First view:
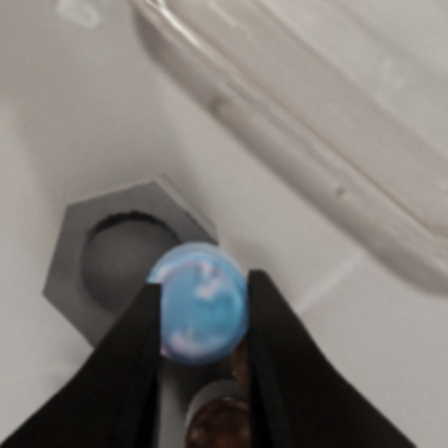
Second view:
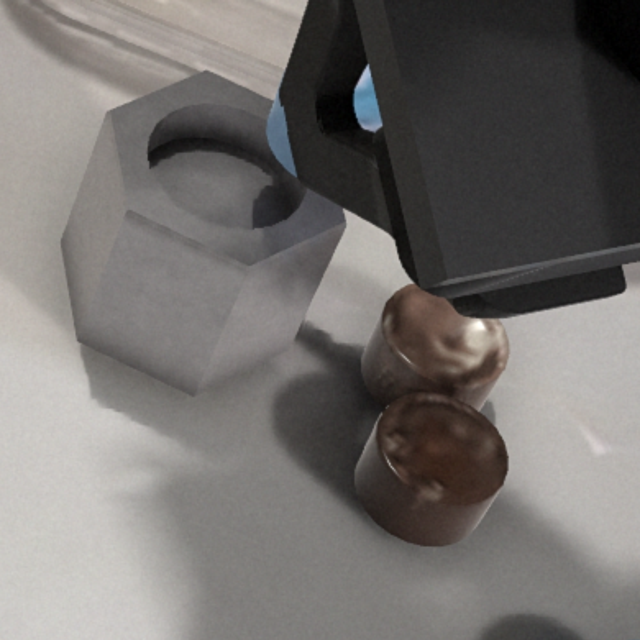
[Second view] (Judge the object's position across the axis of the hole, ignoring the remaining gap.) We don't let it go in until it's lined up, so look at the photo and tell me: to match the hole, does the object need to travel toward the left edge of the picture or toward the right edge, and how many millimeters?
Toward the left edge, 12 mm
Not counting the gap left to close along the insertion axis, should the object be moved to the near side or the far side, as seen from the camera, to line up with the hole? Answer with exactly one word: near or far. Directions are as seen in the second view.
near
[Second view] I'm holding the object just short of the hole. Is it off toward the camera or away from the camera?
It's off away from the camera.
